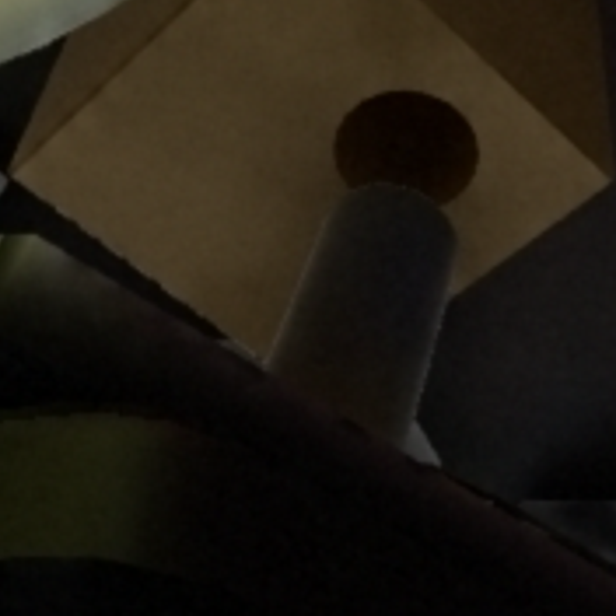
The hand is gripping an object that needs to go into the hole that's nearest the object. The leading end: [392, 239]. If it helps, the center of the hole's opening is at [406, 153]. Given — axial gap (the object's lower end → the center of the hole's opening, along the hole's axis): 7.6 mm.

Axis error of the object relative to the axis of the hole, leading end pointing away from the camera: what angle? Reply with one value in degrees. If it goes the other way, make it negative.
+1

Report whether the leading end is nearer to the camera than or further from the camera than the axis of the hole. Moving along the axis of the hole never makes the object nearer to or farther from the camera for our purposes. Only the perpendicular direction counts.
further

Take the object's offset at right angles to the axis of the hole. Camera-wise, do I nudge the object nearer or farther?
nearer

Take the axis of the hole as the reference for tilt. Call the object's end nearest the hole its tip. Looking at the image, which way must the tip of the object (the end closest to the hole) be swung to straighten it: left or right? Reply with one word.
left

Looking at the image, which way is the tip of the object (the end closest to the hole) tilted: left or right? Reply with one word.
right

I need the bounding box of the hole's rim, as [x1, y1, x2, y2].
[333, 90, 478, 212]

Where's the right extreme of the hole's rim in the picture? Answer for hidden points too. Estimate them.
[479, 160]

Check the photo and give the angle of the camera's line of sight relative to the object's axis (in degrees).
36

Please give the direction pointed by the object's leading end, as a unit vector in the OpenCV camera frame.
[0.16, -0.61, 0.77]

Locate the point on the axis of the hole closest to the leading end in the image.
[402, 200]

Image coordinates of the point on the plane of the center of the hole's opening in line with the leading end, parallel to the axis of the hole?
[396, 191]

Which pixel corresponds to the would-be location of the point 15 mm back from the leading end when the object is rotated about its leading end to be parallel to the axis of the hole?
[382, 344]
